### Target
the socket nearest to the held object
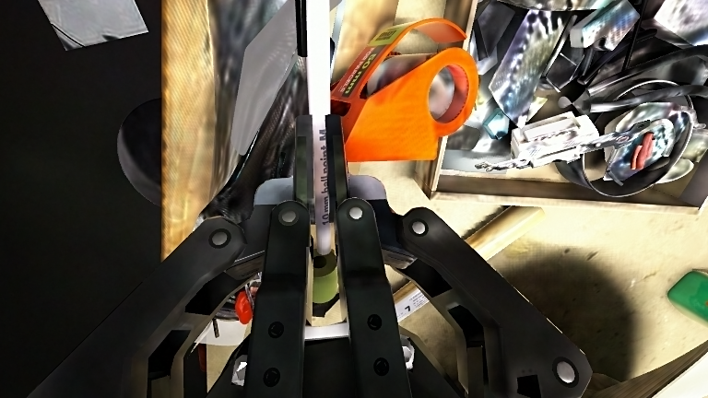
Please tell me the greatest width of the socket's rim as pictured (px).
16
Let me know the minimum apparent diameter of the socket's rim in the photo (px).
12
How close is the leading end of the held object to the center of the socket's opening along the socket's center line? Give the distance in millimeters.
14 mm
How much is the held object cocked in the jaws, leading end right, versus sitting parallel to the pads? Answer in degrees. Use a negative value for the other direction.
0
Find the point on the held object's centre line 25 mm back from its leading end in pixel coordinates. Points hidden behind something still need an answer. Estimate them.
(323, 218)
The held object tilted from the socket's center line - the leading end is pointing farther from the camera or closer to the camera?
farther
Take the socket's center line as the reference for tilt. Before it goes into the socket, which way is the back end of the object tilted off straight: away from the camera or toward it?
The back end is tilted 2° toward the camera.
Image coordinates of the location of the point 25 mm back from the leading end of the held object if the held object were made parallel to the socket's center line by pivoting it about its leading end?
(322, 216)
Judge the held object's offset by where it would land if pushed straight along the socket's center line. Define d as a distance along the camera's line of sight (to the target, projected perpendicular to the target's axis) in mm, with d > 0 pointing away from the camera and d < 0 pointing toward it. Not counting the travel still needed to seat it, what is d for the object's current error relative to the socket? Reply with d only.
-4
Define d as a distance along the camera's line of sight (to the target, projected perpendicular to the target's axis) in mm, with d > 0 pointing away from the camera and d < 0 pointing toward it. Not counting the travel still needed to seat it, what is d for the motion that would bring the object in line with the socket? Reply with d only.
4
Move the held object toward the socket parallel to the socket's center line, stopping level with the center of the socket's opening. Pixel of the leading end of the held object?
(324, 266)
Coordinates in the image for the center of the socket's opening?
(318, 262)
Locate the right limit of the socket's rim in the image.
(327, 261)
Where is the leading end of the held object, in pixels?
(324, 249)
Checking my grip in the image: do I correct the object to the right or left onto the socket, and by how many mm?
Left, 3 mm
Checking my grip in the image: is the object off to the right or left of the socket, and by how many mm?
Right, 3 mm
